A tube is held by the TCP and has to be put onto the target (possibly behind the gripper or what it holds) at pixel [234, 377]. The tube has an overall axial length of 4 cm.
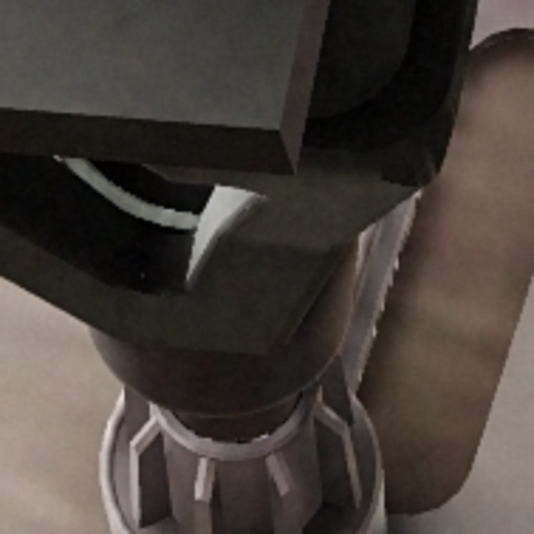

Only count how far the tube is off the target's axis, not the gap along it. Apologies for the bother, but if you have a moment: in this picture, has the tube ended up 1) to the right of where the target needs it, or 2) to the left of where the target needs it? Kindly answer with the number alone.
2

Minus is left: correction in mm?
1.0 mm

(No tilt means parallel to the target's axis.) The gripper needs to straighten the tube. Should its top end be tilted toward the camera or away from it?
toward

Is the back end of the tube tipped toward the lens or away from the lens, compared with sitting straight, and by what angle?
Away from the lens, 4°

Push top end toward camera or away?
toward

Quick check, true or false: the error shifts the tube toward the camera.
False

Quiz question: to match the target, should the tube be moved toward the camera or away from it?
Toward it

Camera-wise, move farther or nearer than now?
Nearer
